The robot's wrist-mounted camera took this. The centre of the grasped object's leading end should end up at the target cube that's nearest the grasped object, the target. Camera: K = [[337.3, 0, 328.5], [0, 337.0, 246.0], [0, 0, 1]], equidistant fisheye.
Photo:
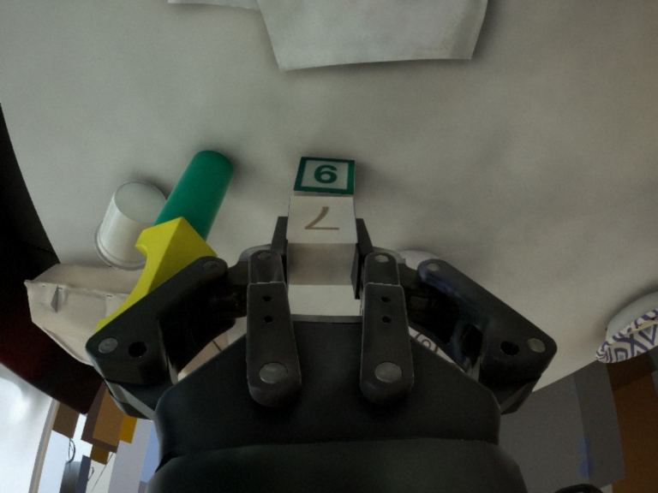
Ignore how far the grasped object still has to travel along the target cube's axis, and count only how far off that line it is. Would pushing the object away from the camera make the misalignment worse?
No
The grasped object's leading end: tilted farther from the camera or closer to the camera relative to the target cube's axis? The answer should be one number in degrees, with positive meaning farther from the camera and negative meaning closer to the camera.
2
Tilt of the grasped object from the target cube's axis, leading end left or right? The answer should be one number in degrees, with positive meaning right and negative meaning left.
-5
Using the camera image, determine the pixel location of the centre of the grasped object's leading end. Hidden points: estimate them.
(321, 219)
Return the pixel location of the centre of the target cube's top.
(322, 214)
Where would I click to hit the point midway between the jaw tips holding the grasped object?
(320, 235)
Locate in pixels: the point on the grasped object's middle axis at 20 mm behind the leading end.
(321, 248)
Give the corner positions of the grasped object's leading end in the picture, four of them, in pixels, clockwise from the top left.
(289, 195), (353, 196), (348, 239), (292, 239)
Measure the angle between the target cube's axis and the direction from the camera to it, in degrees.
44
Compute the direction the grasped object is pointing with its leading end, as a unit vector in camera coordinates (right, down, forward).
[-0.02, -0.74, 0.67]
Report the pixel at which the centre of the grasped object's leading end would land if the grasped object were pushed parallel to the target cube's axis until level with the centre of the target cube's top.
(322, 211)
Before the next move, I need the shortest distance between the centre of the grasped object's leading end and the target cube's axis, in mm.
2.4
